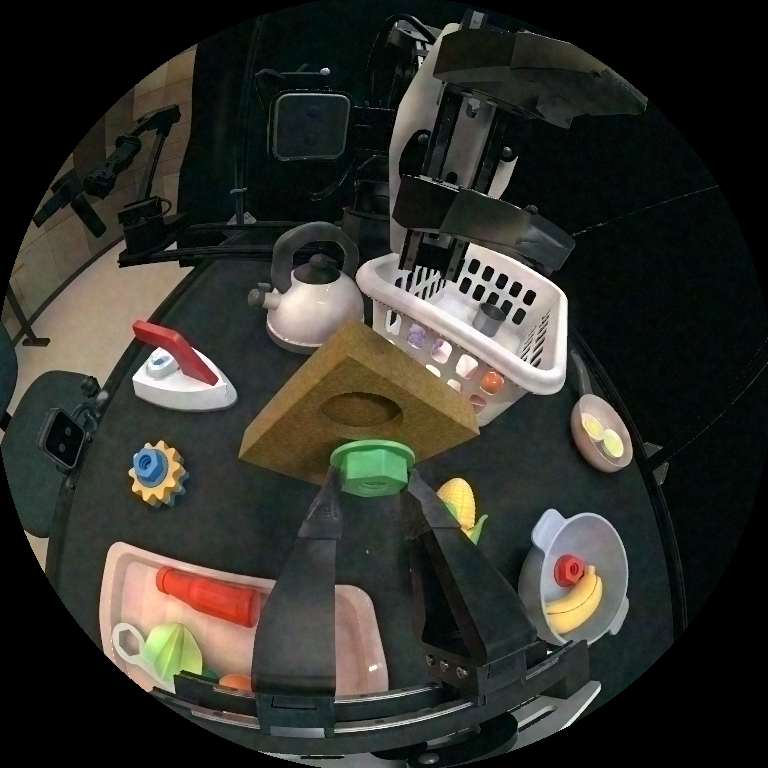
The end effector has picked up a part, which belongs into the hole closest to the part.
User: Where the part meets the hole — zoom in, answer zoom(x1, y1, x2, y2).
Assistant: zoom(280, 340, 460, 520)
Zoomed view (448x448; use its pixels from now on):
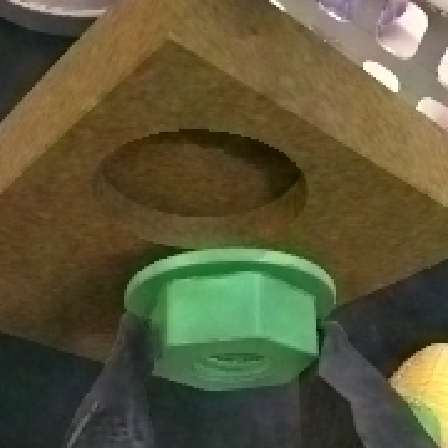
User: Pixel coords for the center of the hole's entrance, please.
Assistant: (199, 197)
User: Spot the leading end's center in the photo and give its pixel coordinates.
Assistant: (230, 296)
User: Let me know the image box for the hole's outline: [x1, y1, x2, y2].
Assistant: [91, 130, 308, 248]
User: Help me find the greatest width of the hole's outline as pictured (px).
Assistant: 217 px
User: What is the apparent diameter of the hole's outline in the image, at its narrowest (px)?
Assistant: 118 px
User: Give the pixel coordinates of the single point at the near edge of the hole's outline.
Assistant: (198, 130)
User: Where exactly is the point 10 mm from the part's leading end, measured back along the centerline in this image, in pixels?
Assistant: (232, 353)
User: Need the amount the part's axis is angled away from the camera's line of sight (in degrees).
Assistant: 64.8°
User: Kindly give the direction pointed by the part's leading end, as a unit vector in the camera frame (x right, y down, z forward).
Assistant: [-0.05, -0.75, 0.66]
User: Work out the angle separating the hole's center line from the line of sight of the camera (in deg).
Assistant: 57.4°
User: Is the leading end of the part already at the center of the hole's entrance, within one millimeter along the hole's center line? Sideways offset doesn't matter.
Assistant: no
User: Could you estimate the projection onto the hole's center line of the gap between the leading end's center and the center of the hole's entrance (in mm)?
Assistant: 19.1 mm
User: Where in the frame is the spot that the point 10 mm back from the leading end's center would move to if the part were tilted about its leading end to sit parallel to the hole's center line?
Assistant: (230, 353)
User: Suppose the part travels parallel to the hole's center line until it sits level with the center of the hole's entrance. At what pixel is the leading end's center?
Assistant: (229, 199)
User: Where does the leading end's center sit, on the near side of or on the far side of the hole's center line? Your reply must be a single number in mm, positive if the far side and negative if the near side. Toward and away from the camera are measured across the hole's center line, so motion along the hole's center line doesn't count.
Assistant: 0.6
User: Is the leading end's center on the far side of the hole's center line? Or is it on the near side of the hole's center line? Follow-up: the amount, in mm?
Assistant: far side, 0.6 mm
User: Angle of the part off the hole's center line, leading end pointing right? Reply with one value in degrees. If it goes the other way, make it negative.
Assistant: -1.1
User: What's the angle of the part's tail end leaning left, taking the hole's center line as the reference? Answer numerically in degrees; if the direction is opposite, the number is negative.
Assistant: -1.1
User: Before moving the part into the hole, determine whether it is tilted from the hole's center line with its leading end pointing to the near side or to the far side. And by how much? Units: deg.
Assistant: far side, 1.1°
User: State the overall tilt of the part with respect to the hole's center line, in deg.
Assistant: 1.5°
